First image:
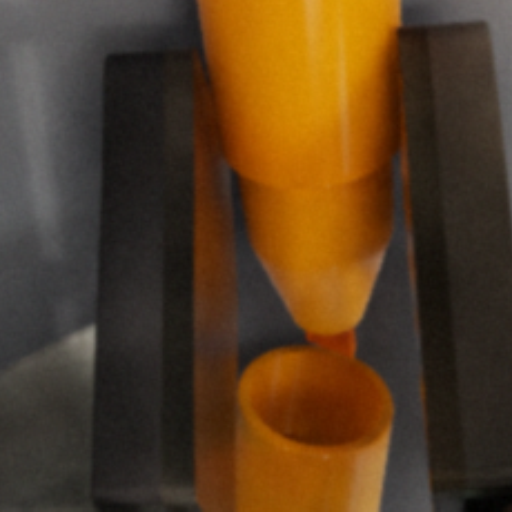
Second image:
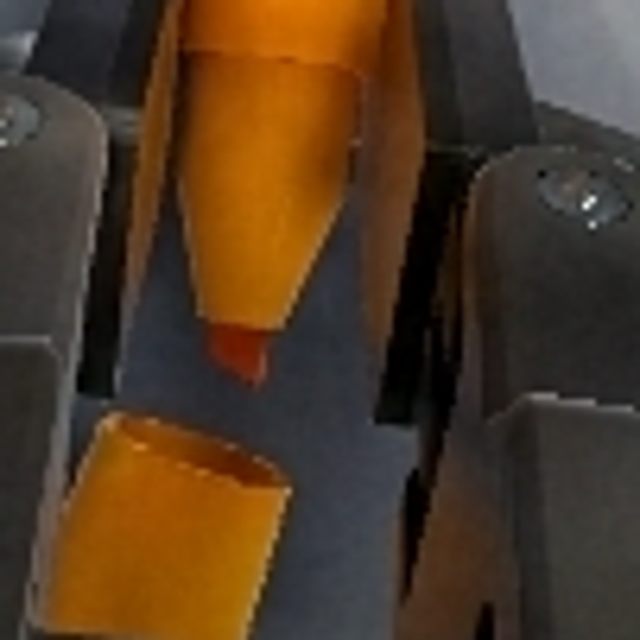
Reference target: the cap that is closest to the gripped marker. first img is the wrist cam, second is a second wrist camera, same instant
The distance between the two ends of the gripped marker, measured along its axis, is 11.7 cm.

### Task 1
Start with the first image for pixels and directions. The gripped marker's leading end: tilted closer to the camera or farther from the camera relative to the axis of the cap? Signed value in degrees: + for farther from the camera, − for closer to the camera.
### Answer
+3
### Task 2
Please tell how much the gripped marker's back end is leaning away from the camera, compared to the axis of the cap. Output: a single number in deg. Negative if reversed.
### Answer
-3
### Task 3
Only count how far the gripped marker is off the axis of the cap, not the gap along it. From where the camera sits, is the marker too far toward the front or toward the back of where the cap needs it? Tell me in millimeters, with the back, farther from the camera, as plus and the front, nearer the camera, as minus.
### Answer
+0.9 mm
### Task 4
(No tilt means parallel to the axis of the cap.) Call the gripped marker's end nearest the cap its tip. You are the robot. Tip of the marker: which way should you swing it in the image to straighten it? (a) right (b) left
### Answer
b
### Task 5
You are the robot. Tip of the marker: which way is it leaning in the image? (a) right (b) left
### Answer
a
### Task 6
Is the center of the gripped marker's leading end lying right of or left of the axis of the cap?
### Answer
right
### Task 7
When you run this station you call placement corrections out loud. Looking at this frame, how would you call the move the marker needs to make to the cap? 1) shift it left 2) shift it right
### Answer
1
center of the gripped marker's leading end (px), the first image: (337, 351)
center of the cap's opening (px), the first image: (315, 397)
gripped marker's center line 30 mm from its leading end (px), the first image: (314, 98)
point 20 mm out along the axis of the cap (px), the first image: (342, 240)
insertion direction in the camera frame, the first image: [-0.10, 0.84, 0.53]
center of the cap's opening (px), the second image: (196, 450)
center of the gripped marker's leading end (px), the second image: (239, 383)
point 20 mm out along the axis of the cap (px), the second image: (281, 210)
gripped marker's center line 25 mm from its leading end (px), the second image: (282, 77)
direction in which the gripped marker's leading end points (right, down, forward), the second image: [-0.13, 0.99, -0.10]
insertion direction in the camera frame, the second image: [-0.33, 0.93, -0.14]
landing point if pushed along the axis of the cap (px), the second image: (214, 454)
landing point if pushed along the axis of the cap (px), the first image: (329, 393)
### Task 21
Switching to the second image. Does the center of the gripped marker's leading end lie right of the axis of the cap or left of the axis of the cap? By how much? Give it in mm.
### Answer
right, 1.4 mm
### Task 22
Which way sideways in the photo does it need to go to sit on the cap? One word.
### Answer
left
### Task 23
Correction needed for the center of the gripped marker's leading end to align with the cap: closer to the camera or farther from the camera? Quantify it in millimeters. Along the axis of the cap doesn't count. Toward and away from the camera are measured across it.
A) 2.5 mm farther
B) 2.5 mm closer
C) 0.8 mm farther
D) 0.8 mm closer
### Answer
D
